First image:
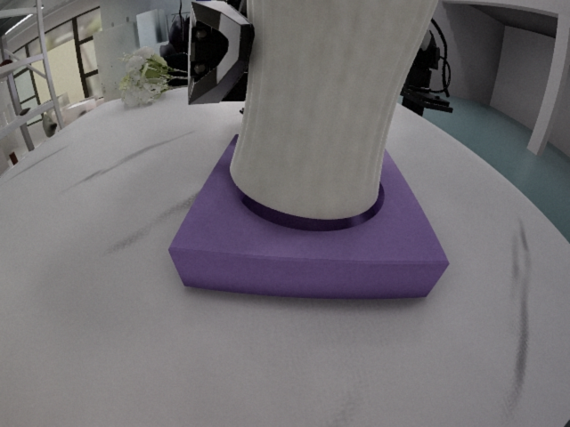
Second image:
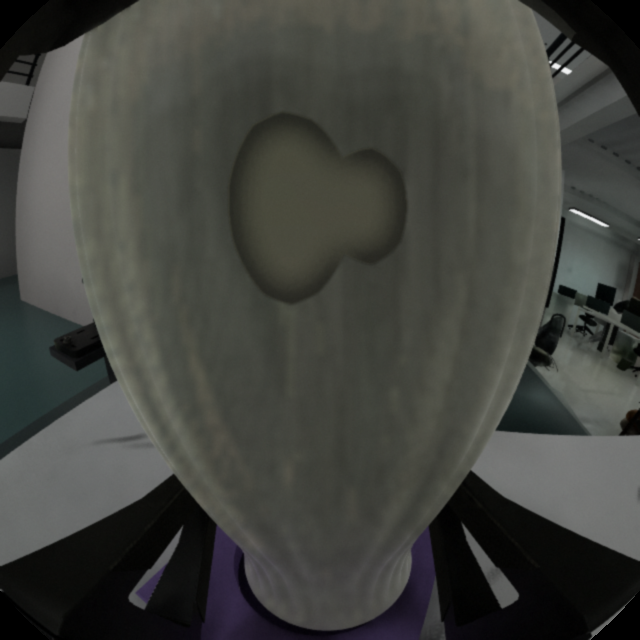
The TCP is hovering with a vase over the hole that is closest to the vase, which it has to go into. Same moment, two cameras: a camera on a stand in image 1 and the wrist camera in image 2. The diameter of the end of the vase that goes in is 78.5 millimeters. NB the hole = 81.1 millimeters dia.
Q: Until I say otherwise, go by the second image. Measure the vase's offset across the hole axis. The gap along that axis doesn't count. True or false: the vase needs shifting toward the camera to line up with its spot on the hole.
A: True
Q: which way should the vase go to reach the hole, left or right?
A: left
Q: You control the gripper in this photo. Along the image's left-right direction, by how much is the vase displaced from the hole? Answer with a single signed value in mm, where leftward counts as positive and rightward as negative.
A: -3.7 mm
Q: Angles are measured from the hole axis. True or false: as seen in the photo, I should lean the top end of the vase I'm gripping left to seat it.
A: False
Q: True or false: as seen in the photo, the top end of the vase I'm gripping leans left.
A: True
